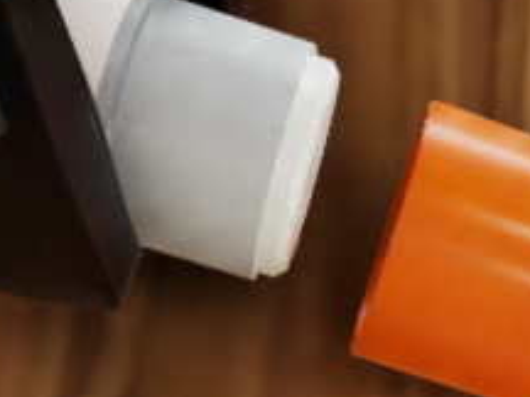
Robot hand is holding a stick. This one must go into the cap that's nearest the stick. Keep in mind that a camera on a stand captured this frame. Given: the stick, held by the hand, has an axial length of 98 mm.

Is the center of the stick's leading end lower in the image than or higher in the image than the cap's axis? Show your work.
Leading end at (313, 175), cap at (389, 230)
Gap along the axis ≈ 9.2 mm
Pushed straight in, it lands at (397, 204)
Its miss has a component of 27.5 px up in the image
Scale that way ≈ 9.77 px/mm
Offset = 27.5 / 9.77 = 2.8 mm
Answer: Higher
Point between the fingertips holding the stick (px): (99, 136)
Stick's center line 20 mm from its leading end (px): (125, 115)
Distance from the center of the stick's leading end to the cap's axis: 3.2 mm
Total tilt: 1°
